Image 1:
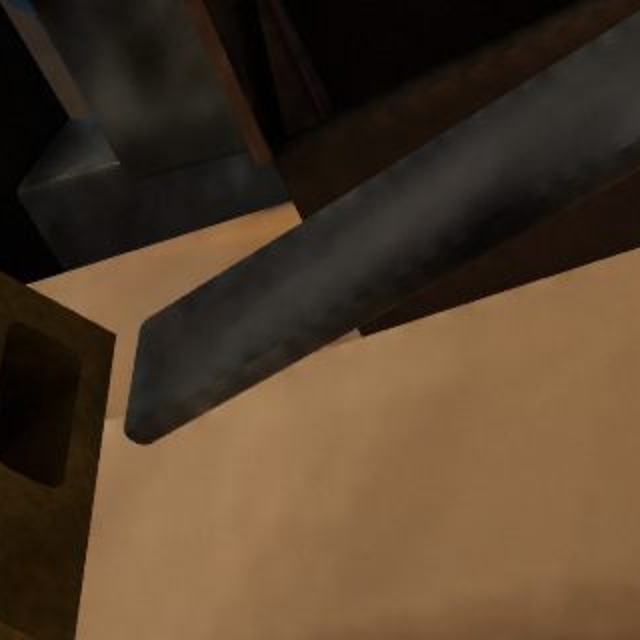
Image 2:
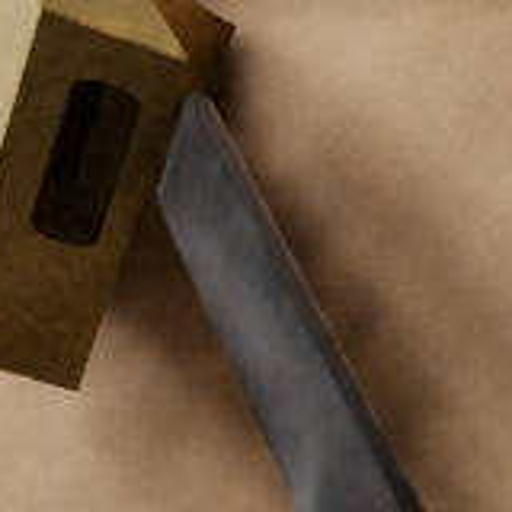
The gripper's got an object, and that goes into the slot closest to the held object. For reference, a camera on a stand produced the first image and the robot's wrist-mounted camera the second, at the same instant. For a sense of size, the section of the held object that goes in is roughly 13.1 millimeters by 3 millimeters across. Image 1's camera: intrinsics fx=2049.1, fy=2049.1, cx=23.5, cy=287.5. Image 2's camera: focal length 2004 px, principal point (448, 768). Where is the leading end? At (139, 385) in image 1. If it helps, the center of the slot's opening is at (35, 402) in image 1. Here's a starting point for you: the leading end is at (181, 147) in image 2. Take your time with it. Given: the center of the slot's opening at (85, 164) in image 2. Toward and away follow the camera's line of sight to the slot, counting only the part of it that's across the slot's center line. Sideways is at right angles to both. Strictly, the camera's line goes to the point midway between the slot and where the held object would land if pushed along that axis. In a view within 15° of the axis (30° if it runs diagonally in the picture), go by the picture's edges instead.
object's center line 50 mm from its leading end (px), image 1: (591, 116)
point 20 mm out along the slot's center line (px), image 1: (164, 257)
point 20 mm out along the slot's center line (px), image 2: (108, 224)
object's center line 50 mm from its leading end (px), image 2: (313, 418)
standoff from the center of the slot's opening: 3 mm
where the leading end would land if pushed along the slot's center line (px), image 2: (177, 140)
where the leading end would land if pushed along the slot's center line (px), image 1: (124, 402)
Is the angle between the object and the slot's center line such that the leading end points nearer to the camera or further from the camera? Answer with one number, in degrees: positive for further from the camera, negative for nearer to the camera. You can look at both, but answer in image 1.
+5.6
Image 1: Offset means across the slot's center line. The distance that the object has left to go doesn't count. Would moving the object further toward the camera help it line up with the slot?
Yes
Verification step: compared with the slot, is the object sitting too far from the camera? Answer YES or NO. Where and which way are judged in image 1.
YES
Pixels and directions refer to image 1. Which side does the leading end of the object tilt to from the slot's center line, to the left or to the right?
left
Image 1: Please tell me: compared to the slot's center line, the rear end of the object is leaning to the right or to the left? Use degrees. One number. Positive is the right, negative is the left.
+12.0
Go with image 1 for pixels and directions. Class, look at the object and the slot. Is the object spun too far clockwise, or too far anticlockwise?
anticlockwise
